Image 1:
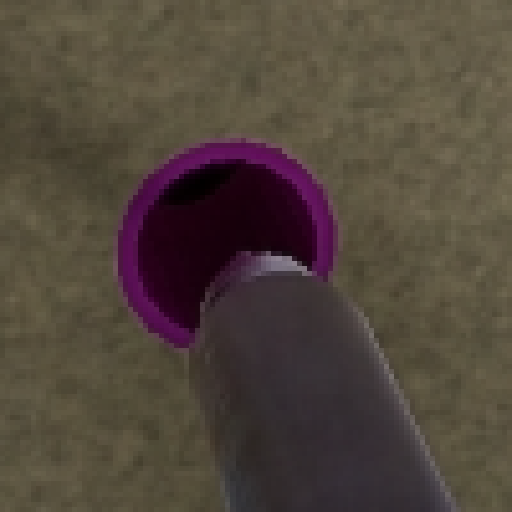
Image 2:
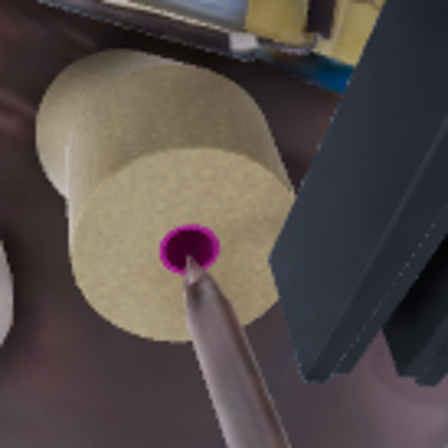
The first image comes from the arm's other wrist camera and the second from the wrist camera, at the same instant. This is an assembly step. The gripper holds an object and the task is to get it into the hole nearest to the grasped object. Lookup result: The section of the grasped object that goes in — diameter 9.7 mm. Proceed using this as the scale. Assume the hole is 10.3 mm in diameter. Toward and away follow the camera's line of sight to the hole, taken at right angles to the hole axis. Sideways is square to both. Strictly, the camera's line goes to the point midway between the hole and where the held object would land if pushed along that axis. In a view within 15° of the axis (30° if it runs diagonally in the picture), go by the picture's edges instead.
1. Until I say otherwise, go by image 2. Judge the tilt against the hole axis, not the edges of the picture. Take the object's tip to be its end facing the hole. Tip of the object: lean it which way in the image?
Right
